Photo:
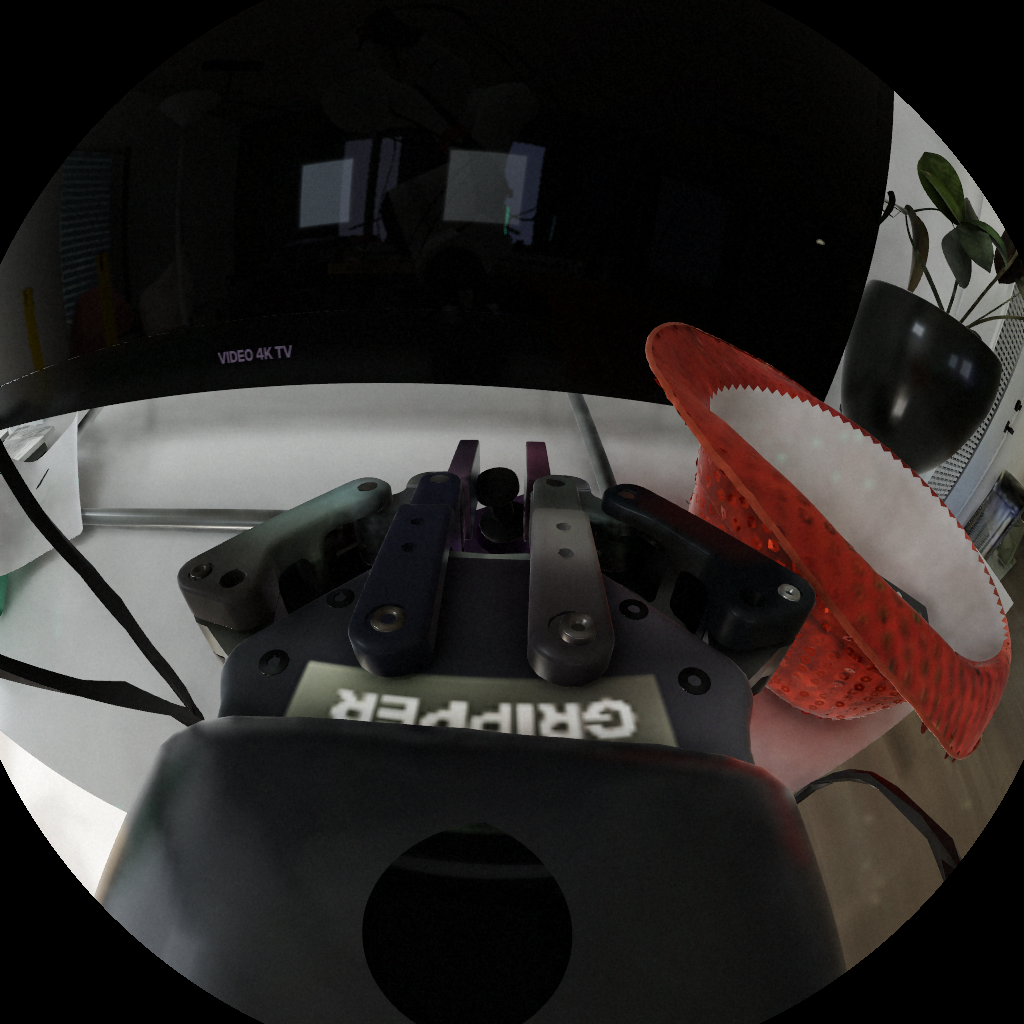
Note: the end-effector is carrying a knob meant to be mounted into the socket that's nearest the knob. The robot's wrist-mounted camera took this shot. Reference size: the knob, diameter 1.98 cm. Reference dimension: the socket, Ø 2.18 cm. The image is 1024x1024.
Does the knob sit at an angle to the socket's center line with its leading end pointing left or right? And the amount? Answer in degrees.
16 deg right
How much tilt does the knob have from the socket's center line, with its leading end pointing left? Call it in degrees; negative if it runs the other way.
-16
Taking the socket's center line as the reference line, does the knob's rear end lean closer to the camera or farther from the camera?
Closer
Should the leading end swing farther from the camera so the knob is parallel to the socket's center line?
No
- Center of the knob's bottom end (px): [506, 523]
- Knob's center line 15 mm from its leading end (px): [498, 495]
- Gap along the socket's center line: 4.5 mm
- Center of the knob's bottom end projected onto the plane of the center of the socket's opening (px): [504, 532]
